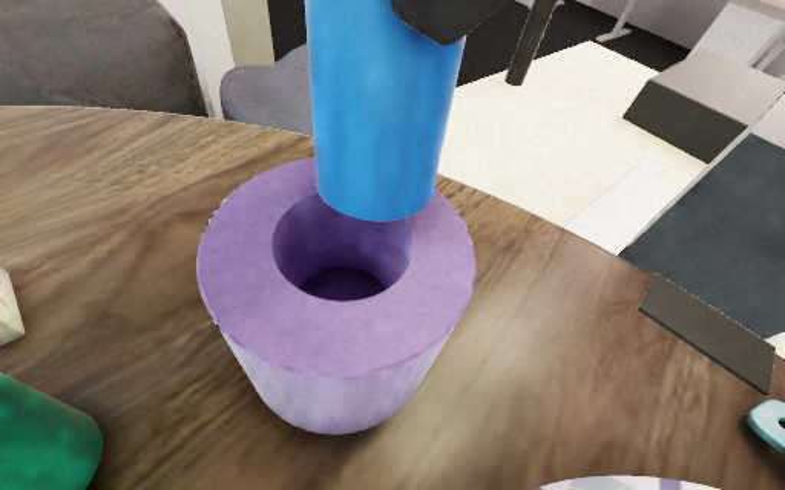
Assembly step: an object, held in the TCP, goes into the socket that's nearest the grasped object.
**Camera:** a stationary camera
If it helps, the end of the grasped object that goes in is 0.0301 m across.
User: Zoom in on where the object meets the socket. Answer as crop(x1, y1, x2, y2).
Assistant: crop(80, 0, 570, 490)
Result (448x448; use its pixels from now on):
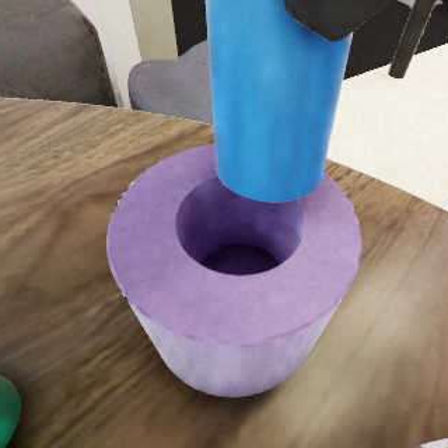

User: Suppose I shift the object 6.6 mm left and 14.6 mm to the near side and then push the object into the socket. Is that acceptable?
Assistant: Not yet. Tilt the object's back end 9 degrees to the near side, pivoting on its bottom. Then make that move, and guide it straight in.
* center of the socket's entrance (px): [241, 218]
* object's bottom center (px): [270, 170]
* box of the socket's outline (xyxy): [175, 174, 304, 274]
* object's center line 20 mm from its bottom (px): [275, 100]
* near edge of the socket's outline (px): [235, 275]
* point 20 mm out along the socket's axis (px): [243, 159]
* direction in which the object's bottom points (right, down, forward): [-0.10, 0.73, 0.68]
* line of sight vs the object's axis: 57 degrees
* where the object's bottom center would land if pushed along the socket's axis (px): [268, 181]
